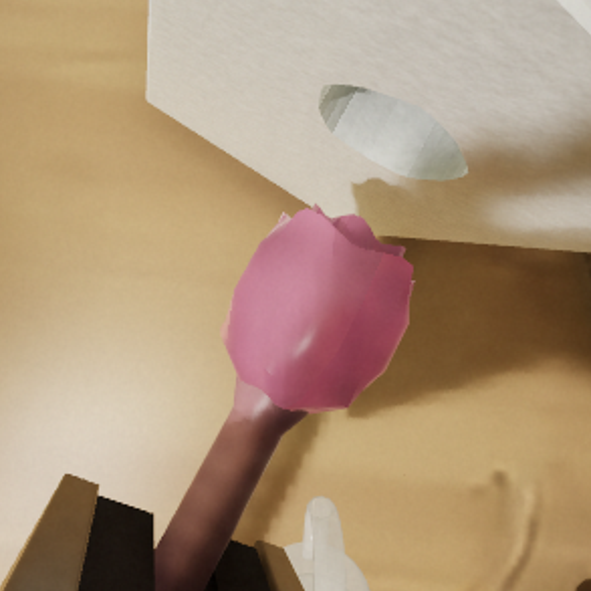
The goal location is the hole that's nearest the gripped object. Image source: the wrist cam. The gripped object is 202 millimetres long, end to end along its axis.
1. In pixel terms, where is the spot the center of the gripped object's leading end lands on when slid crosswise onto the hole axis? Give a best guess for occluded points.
(343, 219)
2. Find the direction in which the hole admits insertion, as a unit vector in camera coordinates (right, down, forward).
[0.48, -0.87, 0.14]
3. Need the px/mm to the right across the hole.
7.8
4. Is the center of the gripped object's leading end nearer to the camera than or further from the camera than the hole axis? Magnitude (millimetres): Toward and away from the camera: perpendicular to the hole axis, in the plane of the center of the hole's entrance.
0 mm
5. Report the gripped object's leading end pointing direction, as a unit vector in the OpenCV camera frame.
[0.47, -0.87, 0.13]
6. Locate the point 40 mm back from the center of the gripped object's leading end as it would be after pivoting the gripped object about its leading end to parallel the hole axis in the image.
(195, 534)
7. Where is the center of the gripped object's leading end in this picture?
(359, 228)
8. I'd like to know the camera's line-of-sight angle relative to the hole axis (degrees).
67 degrees
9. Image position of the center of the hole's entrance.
(388, 137)
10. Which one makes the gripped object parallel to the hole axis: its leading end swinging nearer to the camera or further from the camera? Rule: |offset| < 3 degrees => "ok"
ok
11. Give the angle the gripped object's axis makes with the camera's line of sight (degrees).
79 degrees
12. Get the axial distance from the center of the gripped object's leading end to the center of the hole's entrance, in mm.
12 mm
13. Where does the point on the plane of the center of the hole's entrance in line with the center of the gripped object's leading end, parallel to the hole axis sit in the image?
(403, 146)
